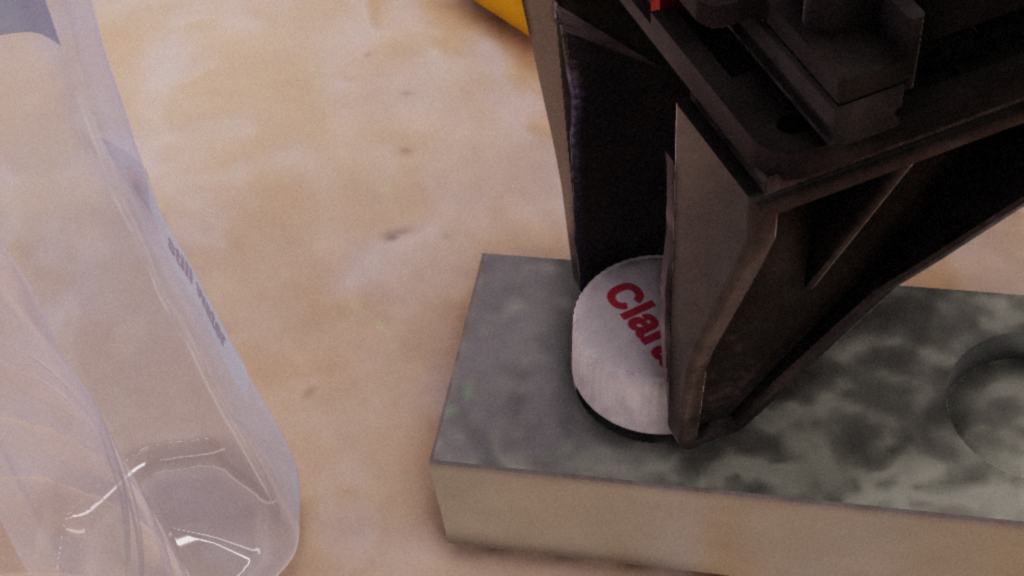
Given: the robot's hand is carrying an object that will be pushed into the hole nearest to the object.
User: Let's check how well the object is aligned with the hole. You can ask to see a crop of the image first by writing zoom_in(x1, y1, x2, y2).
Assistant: zoom_in(490, 180, 800, 490)
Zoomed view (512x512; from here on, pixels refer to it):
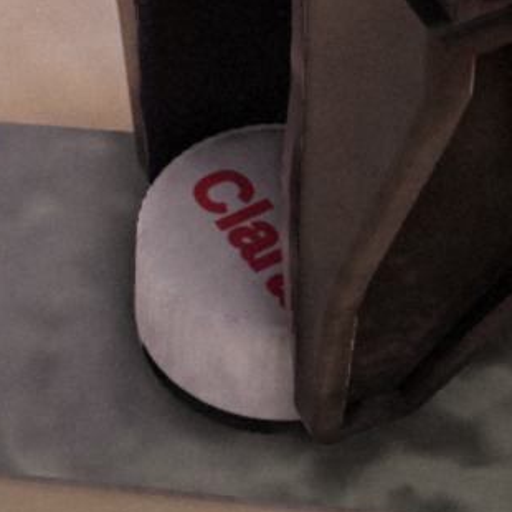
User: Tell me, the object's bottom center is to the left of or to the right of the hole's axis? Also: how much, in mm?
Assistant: 0.4 mm left
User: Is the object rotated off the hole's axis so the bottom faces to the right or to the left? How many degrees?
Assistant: 4° left
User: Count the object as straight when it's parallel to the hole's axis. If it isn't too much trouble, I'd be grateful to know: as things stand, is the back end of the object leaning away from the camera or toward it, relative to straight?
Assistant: Away
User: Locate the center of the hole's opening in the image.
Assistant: (282, 313)
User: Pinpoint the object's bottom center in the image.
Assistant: (278, 304)
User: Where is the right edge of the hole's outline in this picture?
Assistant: (429, 309)
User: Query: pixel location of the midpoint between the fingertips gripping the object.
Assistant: (362, 259)
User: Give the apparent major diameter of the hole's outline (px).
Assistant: 292
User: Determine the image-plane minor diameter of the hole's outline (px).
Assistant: 233
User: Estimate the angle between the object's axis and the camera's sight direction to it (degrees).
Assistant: 39
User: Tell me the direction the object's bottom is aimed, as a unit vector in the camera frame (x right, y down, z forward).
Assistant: [0.03, 0.67, 0.74]
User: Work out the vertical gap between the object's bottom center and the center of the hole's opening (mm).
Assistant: 1.8
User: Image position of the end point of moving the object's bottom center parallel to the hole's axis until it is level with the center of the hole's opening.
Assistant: (278, 314)
